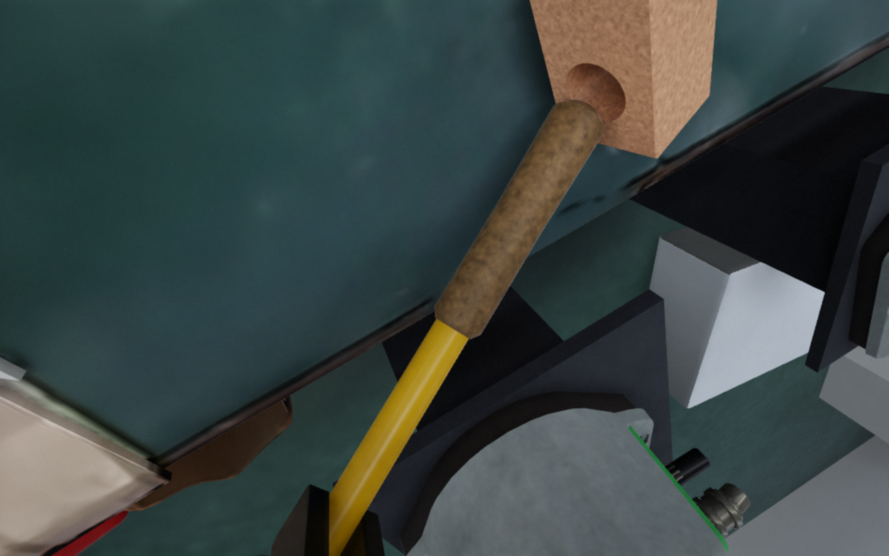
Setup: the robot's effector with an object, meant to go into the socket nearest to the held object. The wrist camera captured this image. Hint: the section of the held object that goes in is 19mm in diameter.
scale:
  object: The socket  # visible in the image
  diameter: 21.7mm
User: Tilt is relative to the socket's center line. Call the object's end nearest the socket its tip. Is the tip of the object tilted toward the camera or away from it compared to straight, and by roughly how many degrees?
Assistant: Toward the camera, 3°
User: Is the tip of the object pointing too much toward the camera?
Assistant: Yes
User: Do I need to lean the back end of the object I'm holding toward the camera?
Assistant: Yes.
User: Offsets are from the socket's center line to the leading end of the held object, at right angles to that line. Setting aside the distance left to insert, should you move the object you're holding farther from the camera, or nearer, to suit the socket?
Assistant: Nearer
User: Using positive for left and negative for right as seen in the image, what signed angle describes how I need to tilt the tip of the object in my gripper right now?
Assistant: -10°
